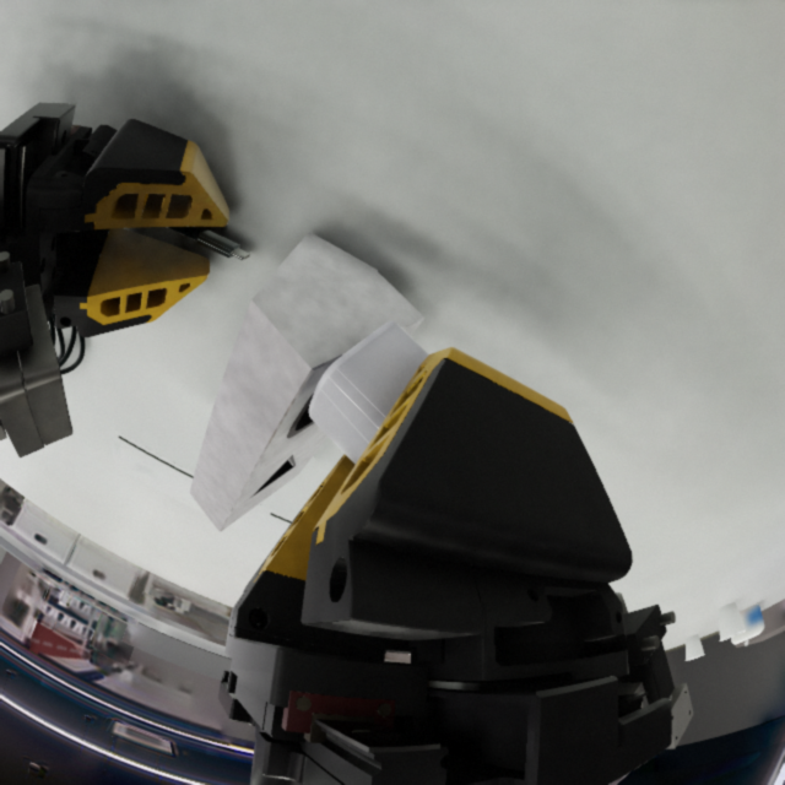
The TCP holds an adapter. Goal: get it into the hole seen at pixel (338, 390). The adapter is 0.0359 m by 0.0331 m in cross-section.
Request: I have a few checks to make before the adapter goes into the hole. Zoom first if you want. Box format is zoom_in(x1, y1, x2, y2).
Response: zoom_in(220, 160, 580, 520)
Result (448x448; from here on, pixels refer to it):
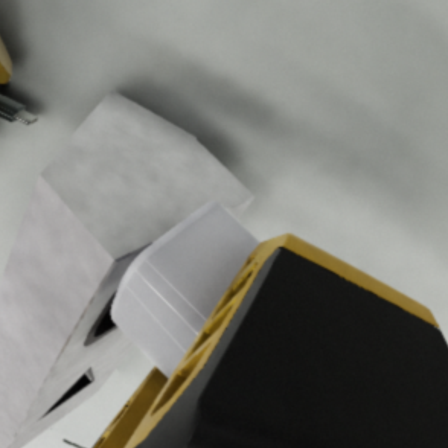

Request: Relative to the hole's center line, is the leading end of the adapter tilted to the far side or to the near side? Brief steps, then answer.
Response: If it were straight, the adapter would be seen about 76° from end-on
It's seen about 78° from end-on
Its rear end leans 78 - 76 = 2° to the far side, so its leading end points to the near side
Final answer: Near side

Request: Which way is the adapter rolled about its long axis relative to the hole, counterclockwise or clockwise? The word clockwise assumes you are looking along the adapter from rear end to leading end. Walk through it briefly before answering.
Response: Across its leading end, its midline runs from (110, 298) to (201, 226)
Matched to the hole, that would run from (117, 285) to (192, 239)
So it's rolled about 20° counterclockwise
Final answer: Counterclockwise

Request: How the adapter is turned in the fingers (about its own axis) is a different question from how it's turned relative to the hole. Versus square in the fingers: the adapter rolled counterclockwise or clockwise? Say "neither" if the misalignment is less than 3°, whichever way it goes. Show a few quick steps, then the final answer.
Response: Across its leading end, its midline runs from (110, 298) to (201, 226)
Square in the fingers, that would run from (115, 289) to (195, 235)
So it's rolled about 15° counterclockwise
Final answer: Counterclockwise

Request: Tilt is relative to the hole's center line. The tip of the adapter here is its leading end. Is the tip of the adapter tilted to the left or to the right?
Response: The tip is tilted to the left.

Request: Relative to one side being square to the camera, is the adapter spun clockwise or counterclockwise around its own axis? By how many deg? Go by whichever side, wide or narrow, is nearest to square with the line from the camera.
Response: Clockwise, 29°

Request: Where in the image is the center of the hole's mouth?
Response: (147, 287)

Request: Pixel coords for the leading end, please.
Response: (158, 259)

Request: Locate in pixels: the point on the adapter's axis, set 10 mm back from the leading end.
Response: (186, 287)

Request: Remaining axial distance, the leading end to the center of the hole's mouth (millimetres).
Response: 4.0 mm

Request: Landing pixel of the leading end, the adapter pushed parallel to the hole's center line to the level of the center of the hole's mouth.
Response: (148, 248)

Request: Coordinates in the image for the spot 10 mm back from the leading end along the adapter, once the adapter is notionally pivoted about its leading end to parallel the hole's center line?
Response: (185, 288)
